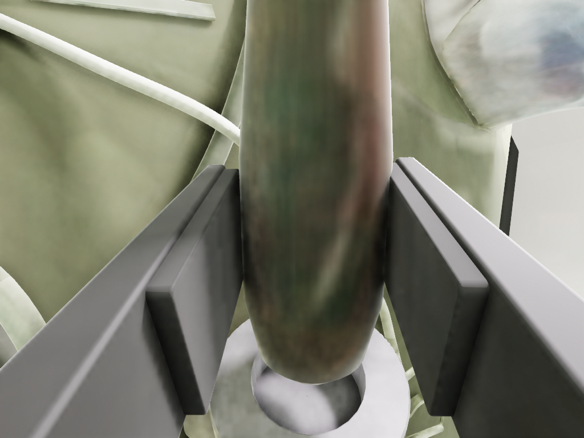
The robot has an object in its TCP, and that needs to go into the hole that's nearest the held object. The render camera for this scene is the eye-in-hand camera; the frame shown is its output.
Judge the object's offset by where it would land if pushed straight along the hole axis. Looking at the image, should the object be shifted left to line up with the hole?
Yes
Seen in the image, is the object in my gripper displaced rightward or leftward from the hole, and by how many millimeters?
Rightward, 0.7 mm
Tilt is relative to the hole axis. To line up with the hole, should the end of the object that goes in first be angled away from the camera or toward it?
away
